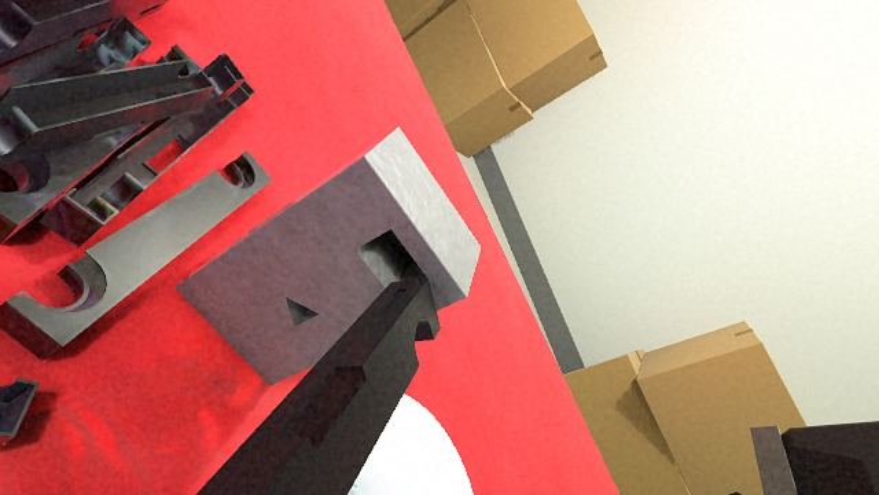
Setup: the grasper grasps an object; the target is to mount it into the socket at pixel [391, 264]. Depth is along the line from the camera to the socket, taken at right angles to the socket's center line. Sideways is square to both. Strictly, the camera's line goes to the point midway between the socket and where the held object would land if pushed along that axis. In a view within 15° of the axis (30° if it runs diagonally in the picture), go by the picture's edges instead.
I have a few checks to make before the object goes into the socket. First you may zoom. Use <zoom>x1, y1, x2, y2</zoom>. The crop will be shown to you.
<zoom>150, 80, 540, 470</zoom>
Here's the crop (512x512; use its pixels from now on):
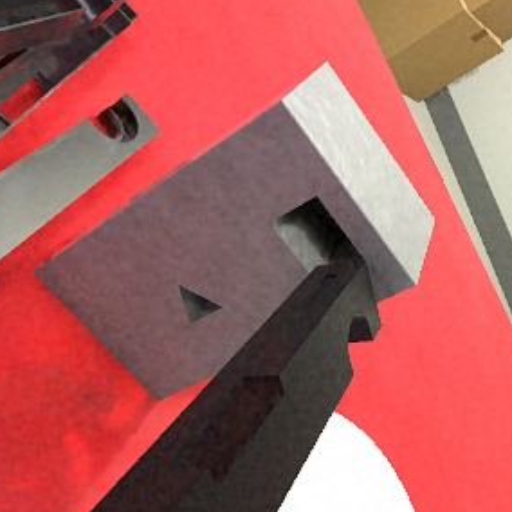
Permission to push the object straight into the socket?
Not yet. Swing the object's tail end 7.1° right and 5.1° farther from the camera, pivoting on its leading end. Twist it 19.5° counterclockwise, as seen from its tail end. Shift the object 22 mm left and 13 mm closer to the camera. Then guide it straight in.
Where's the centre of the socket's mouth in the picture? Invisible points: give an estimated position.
(316, 241)
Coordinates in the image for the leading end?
(349, 295)
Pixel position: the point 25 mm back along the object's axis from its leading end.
(327, 326)
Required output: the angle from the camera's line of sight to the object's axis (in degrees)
33.8
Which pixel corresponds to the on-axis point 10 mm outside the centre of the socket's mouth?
(309, 254)
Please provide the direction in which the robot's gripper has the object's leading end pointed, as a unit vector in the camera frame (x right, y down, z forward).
[0.28, -0.34, 0.90]
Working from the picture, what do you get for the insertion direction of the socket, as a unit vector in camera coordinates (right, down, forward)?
[0.21, -0.47, 0.86]
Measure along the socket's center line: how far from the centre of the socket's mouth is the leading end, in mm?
5 mm
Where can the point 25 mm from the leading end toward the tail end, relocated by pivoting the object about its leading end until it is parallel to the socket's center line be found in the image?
(332, 334)
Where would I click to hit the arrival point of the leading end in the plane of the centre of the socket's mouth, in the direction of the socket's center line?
(352, 288)
